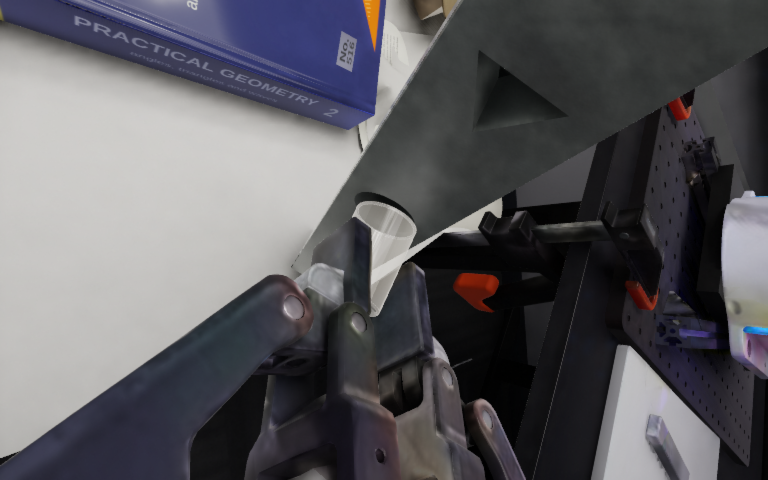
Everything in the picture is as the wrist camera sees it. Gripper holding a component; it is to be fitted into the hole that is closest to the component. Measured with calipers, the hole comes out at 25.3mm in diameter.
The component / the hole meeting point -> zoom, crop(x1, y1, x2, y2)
crop(330, 160, 460, 290)
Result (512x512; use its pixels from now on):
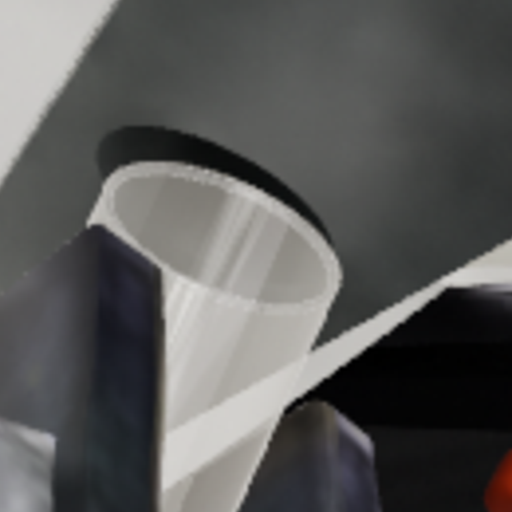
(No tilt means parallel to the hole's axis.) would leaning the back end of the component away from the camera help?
yes
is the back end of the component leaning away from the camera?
no
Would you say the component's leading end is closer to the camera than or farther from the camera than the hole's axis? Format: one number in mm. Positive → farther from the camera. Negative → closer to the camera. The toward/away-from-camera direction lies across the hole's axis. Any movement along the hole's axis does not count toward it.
-1
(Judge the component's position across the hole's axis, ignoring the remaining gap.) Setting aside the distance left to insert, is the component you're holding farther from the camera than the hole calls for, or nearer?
Nearer
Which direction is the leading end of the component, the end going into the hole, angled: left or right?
left
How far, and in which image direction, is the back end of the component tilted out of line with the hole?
3° to the right
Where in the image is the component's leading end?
(221, 238)
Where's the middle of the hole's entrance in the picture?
(213, 209)
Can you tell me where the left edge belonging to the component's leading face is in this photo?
(105, 183)
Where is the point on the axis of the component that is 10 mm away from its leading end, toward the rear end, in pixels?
(181, 326)
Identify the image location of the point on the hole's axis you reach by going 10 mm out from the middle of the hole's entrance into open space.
(167, 294)
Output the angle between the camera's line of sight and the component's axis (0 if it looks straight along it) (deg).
64
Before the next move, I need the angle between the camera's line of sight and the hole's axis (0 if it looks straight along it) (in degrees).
65
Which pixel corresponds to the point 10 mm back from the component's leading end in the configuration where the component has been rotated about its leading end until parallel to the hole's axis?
(174, 325)
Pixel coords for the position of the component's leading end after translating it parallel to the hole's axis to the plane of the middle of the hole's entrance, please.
(234, 213)
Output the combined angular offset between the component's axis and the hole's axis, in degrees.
4
